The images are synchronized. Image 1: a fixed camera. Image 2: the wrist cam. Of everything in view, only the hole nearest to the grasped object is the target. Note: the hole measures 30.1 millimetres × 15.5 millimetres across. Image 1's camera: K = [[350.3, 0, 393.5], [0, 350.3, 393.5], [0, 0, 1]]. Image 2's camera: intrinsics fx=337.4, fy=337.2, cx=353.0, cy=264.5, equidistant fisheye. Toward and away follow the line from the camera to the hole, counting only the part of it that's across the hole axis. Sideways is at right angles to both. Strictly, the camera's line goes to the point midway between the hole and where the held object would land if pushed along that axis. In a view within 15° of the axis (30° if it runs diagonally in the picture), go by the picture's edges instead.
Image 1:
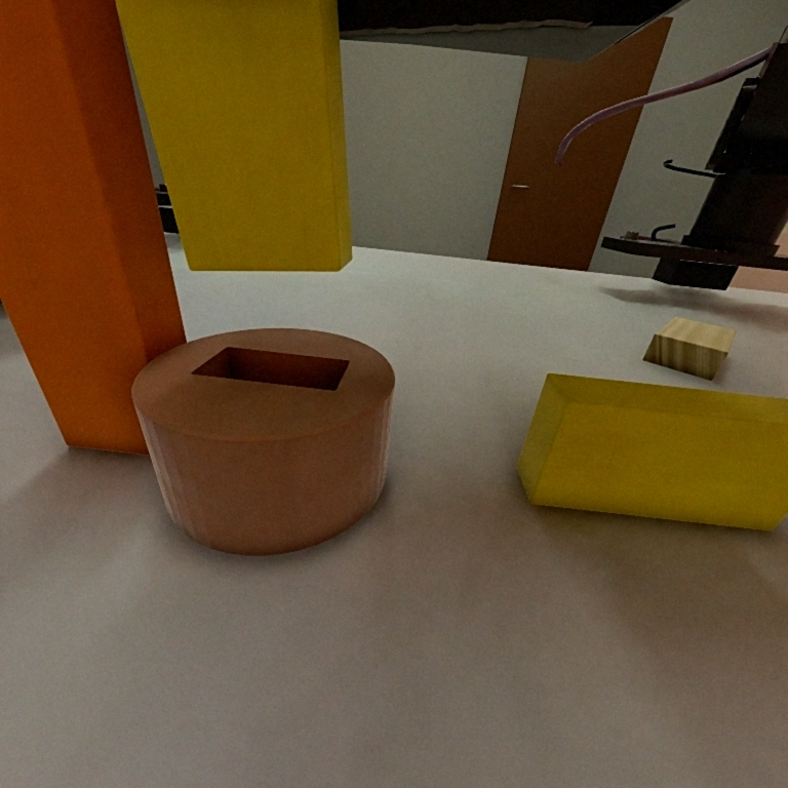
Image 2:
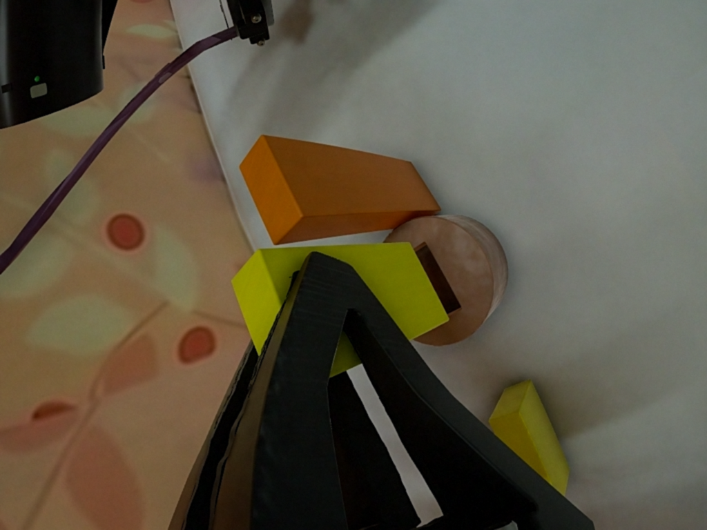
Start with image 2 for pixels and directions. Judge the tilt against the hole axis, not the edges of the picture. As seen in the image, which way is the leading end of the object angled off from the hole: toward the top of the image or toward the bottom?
bottom
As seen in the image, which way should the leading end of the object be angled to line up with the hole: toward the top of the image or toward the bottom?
top
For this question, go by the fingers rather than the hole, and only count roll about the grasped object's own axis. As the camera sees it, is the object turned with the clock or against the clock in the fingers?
with
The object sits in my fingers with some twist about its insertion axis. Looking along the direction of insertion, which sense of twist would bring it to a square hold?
Counterclockwise
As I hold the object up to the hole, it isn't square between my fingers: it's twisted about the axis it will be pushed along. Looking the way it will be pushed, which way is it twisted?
Clockwise
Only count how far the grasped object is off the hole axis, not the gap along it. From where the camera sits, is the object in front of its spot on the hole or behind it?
in front
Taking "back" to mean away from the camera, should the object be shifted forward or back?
back
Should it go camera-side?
No.
